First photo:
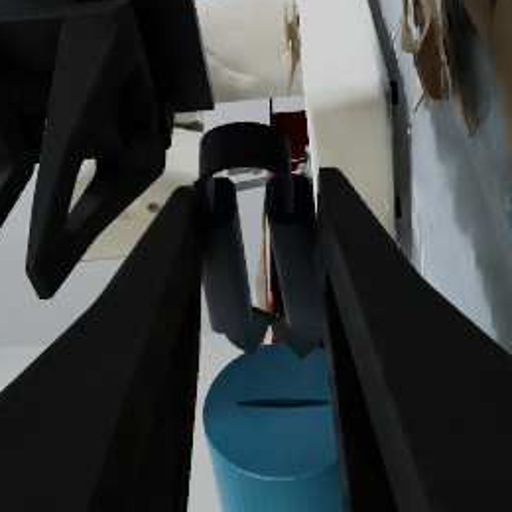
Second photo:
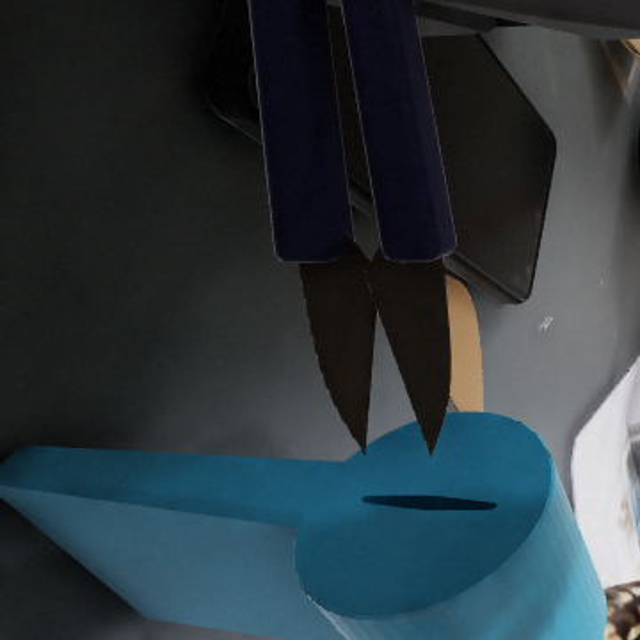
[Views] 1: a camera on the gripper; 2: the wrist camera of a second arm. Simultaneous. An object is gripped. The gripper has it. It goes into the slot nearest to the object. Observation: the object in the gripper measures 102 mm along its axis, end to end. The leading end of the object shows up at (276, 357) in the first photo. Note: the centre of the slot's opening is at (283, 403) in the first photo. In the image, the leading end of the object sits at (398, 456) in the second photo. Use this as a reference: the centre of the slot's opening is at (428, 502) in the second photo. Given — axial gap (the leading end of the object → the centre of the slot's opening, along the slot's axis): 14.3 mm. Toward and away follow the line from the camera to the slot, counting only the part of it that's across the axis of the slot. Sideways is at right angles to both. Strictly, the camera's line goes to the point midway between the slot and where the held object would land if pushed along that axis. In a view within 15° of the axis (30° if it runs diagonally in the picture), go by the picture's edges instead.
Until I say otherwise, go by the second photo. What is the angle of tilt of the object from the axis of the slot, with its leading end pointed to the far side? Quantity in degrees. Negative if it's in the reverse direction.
-24
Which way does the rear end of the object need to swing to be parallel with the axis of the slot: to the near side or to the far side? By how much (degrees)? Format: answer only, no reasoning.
Near side, 24°
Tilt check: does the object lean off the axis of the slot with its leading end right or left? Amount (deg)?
Left, 18°
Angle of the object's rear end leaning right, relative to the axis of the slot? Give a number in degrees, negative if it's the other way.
18
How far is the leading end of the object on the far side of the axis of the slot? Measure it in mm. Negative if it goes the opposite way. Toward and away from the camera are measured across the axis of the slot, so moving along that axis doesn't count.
-0.6
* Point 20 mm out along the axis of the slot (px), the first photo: (274, 341)
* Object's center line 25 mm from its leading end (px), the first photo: (271, 326)
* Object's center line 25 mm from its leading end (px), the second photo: (376, 304)
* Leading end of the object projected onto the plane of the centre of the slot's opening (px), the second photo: (428, 506)
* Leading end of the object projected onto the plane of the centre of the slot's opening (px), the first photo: (282, 400)
